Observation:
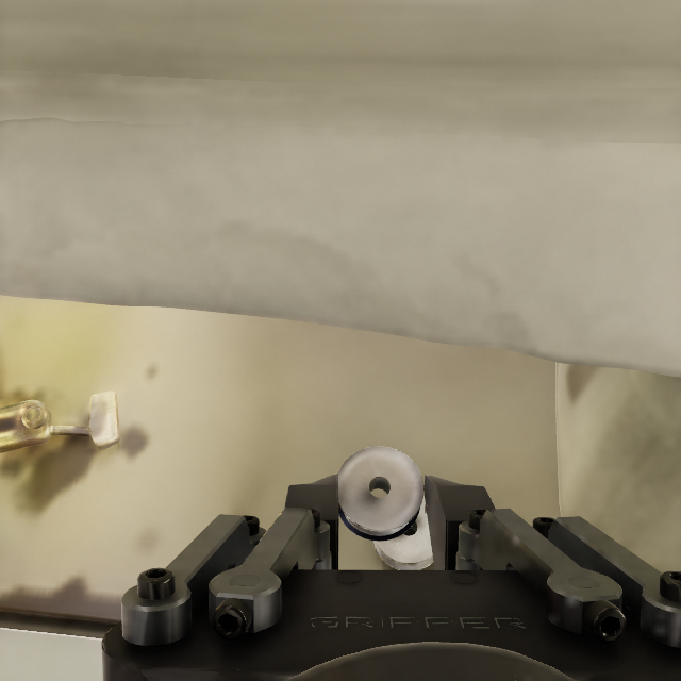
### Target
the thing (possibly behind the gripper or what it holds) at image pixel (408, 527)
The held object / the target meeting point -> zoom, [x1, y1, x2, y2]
[290, 431, 540, 681]
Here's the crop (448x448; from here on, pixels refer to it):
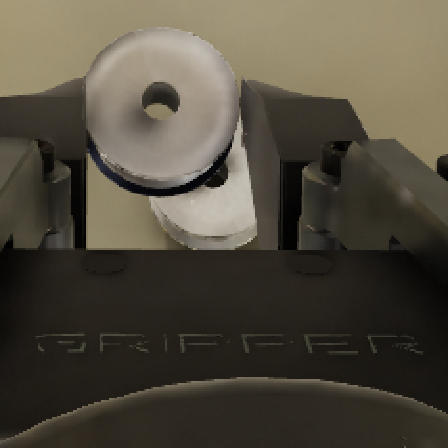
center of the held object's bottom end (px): (157, 122)
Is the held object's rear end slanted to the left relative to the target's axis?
no
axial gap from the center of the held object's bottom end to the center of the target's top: 43.6 mm
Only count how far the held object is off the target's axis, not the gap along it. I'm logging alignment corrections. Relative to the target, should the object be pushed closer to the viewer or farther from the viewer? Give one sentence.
It should be pushed farther from the viewer.
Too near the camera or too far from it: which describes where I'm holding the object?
Too near the camera.
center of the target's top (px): (212, 172)
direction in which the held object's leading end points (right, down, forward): [0.00, 0.50, 0.86]
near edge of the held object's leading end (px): (155, 198)
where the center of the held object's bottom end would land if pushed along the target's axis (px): (160, 199)
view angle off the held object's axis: 19°
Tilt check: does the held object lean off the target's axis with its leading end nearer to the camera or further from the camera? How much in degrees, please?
1° further
